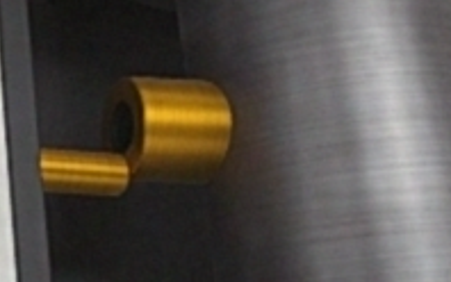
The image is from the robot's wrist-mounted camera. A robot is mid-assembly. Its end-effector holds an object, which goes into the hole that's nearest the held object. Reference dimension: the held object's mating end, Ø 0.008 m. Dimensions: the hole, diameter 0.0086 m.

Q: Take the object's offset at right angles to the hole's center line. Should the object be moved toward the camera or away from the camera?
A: away from the camera
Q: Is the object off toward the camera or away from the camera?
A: toward the camera
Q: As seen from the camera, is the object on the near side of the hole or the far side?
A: near
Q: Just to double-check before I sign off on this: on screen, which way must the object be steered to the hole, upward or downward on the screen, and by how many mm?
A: Upward, 9 mm
